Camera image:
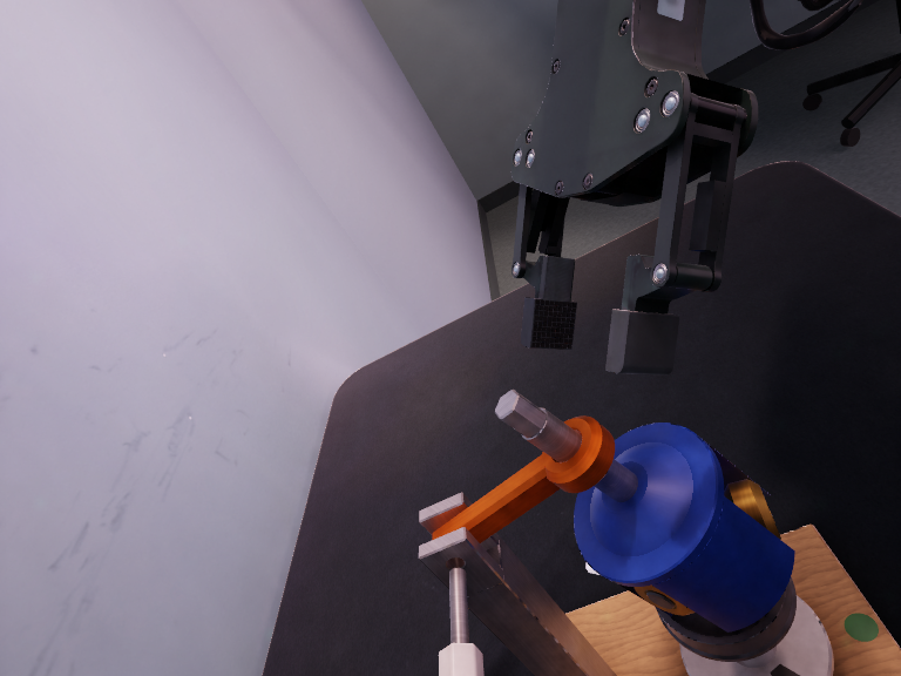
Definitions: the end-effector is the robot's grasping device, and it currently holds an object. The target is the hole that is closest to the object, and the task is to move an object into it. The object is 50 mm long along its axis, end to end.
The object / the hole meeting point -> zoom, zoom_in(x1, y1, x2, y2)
zoom_in(390, 540, 520, 670)
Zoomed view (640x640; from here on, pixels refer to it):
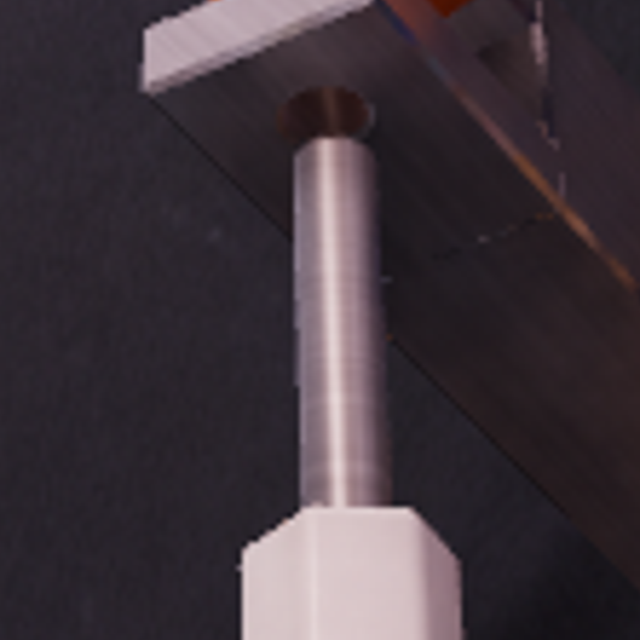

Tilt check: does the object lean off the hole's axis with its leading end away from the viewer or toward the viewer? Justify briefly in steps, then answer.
Leading end at (333,150)
30 mm back along its center line: (350,578)
If it were straight, that would be at (353,557)
The difference has a component of 23.3 px away from the viewer
At about 8.48 px/mm, that's 23.3 / 8.48 = 2.7 mm
Its rear end leans asin(2.7 / 30) = 5° that way, so its leading end points toward the viewer
Final answer: toward

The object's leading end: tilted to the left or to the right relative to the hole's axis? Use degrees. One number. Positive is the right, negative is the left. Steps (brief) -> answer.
Leading end at (333,150)
30 mm back along its center line: (350,578)
If it were straight, that would be at (353,557)
The difference has a component of 4.6 px to the left
At about 15.45 px/mm, that's 4.6 / 15.45 = 0.3 mm
Its rear end leans asin(0.3 / 30) = 1° that way, so its leading end points to the right
Final answer: 1
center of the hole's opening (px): (325,117)
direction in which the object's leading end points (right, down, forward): [-0.03, -0.61, 0.79]
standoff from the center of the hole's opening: 3.2 mm
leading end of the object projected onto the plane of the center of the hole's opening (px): (332,112)
